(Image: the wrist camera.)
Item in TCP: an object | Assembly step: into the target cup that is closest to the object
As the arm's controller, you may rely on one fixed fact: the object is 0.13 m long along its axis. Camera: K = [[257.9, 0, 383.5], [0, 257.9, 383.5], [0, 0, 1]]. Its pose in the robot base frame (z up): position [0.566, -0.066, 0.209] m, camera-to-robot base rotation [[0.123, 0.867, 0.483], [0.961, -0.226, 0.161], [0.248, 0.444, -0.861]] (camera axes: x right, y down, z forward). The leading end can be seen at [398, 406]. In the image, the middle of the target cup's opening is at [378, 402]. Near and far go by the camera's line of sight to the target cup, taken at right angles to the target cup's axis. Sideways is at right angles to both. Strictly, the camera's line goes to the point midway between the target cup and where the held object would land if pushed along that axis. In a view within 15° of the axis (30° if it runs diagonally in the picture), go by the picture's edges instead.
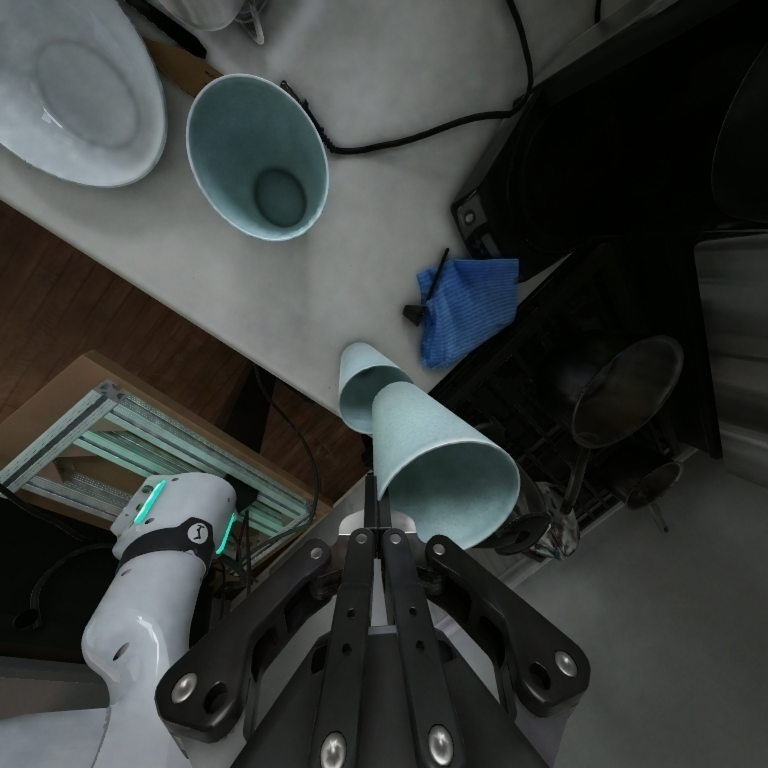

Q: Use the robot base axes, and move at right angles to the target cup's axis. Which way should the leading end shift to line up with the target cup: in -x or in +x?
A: +x
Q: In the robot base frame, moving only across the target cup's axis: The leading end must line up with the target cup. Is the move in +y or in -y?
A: -y
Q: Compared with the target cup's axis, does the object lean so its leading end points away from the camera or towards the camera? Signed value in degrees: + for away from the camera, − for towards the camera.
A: 6
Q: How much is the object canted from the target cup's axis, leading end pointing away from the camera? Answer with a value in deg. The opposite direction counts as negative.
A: 6
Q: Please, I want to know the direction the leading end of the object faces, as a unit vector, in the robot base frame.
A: [0.10, 0.05, -0.99]
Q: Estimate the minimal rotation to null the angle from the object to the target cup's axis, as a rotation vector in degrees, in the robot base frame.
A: [-3, 6, 0]
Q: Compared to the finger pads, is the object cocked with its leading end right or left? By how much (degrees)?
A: left, 8°
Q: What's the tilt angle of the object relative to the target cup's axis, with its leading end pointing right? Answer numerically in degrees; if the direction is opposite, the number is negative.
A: 1
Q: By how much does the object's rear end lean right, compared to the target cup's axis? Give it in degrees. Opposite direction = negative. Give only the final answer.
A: -1
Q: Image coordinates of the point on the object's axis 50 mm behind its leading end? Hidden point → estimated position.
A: [411, 431]
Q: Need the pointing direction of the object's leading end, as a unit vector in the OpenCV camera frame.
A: [-0.18, -0.37, 0.91]
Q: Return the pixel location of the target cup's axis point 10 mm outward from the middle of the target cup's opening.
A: [380, 406]
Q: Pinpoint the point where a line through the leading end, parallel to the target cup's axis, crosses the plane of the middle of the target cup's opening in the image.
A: [392, 396]
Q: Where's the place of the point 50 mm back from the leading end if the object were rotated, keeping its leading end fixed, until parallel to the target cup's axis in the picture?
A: [415, 435]
